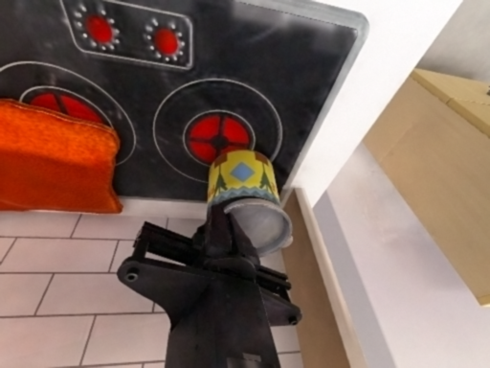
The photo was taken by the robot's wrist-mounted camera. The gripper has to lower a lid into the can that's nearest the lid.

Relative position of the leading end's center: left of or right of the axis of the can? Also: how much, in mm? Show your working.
Leading end at [250, 224], can at [244, 218]
Gap along the axis ≈ 6.6 mm
Pushed straight in, it lands at [249, 218]
Its miss has a component of 5.5 px right
Scale that way ≈ 1.19 px/mm
Offset = 5.5 / 1.19 = 4.6 mm
So: 4.6 mm right
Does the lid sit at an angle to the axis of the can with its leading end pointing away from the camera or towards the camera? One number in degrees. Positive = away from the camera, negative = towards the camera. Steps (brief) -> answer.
If it were straight, the lid would be seen about 60° from end-on
It's seen about 47° from end-on
Its rear end leans 60 - 47 = 13° towards the camera, so its leading end points away from the camera
So: 13
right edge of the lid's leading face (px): [285, 222]
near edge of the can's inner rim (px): [242, 196]
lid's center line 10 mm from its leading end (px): [251, 234]
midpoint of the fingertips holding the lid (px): [217, 219]
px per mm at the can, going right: 1.2
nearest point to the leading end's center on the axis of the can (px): [244, 225]
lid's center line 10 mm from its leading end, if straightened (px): [251, 236]
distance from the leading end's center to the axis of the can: 4.7 mm
